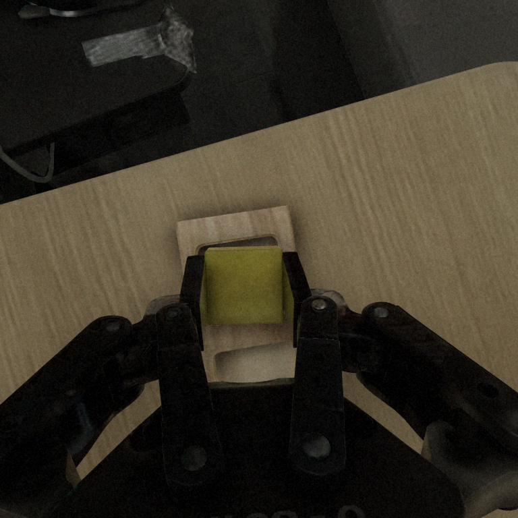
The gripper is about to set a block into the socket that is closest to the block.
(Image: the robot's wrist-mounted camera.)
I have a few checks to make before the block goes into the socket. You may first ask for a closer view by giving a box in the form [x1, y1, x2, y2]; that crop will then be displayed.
[140, 200, 330, 390]
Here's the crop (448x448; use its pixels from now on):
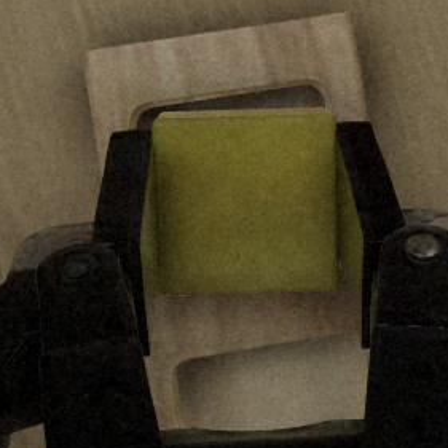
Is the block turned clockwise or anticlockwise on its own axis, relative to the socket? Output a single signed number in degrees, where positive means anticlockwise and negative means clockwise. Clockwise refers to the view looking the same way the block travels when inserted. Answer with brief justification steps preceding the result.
Across its leading end, its midline runs from (161, 193) to (329, 188)
Matched to the socket, that would run from (162, 203) to (328, 178)
So it's rolled about 7° clockwise
Final answer: -7
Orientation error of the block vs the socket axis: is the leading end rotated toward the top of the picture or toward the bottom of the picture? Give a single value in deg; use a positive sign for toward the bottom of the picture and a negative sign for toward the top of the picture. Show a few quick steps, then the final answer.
Leading end at (245, 190)
10 mm back along its center line: (246, 199)
If it were straight, that would be at (246, 191)
The difference has a component of 8.0 px toward the bottom of the picture
At about 5.65 px/mm, that's 8.0 / 5.65 = 1.4 mm
Its tail end leans asin(1.4 / 10) = 8° that way, so its leading end points toward the top of the picture
Final answer: -8
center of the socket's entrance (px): (242, 187)
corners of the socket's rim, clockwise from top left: (127, 105), (327, 75), (357, 269), (156, 301)
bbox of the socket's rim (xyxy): [127, 75, 357, 301]
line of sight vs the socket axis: 1°
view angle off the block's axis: 9°
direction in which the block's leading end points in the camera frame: [-0.05, -0.10, 0.99]
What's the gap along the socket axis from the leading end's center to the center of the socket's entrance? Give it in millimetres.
Hard to tell from nearly end-on: roughly 0 to 17 mm. A side view would settle it.
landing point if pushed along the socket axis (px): (245, 190)
